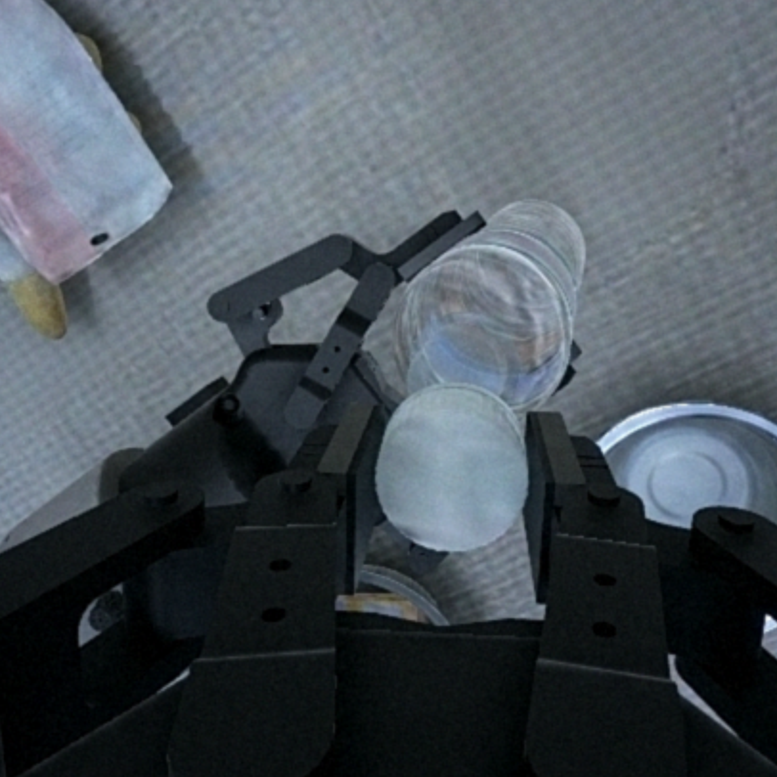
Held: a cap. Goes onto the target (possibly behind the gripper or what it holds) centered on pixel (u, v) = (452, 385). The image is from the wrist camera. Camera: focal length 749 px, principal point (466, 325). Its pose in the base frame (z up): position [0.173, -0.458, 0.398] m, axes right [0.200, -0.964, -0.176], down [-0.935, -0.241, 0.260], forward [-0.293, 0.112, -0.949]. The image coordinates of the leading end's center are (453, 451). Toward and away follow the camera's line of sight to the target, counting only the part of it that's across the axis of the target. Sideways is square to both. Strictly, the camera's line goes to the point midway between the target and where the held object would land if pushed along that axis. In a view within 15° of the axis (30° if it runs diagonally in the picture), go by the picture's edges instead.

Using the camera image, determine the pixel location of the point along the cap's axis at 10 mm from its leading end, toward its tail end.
(451, 470)

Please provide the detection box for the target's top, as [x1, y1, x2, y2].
[406, 339, 499, 429]

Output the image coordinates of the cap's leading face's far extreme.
(423, 511)

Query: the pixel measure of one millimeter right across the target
3.8

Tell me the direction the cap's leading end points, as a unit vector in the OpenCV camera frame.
[0.02, -0.21, 0.98]

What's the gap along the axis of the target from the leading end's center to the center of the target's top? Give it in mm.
37 mm

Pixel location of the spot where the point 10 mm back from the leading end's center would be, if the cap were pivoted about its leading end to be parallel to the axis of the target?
(444, 472)

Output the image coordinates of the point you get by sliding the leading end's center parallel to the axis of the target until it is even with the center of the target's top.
(481, 390)

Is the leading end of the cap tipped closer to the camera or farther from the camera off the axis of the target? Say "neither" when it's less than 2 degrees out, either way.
Farther

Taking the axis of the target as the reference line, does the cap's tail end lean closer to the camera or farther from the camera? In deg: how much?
6.5 degrees closer

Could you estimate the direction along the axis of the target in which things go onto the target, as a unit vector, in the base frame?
[0.00, 0.00, -1.00]

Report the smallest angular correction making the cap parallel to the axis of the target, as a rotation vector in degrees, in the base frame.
[-8, -5, 0]

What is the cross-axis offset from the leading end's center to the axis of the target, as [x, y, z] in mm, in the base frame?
[-0.6, 7.7, 0.0]

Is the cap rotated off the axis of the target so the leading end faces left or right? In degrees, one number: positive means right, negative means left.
-6.6

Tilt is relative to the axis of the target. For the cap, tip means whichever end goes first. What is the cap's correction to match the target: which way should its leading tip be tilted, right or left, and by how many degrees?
Right, 6.6 degrees

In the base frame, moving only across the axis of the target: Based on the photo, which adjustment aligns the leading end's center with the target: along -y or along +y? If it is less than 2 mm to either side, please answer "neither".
+y
